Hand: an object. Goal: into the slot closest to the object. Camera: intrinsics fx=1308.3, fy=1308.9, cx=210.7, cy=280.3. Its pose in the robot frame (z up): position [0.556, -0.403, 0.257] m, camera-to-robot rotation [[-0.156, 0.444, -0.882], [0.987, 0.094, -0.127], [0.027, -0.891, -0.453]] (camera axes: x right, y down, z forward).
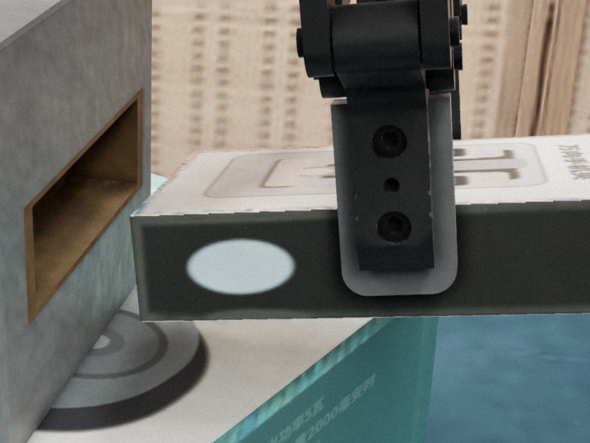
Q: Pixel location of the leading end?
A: (168, 228)
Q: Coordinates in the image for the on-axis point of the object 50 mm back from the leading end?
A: (387, 219)
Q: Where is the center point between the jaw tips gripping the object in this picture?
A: (411, 241)
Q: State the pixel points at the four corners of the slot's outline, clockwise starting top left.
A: (137, 97), (137, 185), (36, 310), (32, 206)
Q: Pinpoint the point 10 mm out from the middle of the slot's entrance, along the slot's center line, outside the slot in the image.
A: (131, 200)
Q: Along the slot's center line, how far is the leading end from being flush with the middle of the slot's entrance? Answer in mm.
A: 20.1 mm
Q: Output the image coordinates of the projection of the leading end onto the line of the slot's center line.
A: (173, 205)
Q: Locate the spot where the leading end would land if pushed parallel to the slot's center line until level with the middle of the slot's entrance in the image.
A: (86, 217)
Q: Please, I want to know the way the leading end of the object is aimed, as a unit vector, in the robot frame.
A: [0.00, -0.99, -0.14]
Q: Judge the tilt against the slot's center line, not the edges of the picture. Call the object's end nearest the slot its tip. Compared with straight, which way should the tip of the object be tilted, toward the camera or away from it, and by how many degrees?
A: Away from the camera, 2°
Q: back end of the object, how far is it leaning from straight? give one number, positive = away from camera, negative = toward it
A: +2°
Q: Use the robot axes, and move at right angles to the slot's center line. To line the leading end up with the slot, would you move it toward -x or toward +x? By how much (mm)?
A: -x, 3.4 mm
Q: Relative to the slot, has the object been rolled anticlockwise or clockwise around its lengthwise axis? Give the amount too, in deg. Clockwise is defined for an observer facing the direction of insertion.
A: clockwise, 10°
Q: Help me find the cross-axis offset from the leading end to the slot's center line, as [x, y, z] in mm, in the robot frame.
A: [-3.4, 0.3, 4.2]
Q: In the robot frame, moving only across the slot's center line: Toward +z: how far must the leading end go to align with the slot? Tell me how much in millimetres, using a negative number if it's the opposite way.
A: 4.2
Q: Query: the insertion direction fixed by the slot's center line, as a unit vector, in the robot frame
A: [-0.10, -1.00, 0.00]
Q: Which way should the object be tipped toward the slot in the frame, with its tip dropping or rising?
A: rising
